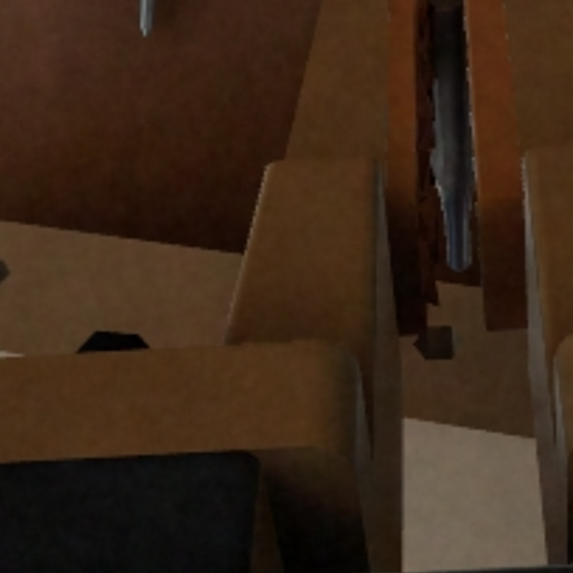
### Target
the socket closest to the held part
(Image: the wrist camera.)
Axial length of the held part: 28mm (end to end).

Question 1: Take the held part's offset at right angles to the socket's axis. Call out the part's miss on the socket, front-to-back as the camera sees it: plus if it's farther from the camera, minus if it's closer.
-10.1 mm

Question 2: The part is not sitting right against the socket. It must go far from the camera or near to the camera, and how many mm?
Far from the camera, by 10.1 mm.
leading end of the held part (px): (459, 266)

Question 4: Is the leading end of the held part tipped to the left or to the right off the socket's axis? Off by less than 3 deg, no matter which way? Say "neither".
neither
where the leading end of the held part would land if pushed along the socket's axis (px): (469, 411)
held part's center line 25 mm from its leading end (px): (448, 30)

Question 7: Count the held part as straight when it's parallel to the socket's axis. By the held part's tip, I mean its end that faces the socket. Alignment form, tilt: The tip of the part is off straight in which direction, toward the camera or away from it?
The tip is off straight by 8° toward the camera.

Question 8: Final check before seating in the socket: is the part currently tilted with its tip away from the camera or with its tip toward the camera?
It is tilted with its tip 8° toward the camera.
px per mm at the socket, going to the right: 9.1
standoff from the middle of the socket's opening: 21.1 mm
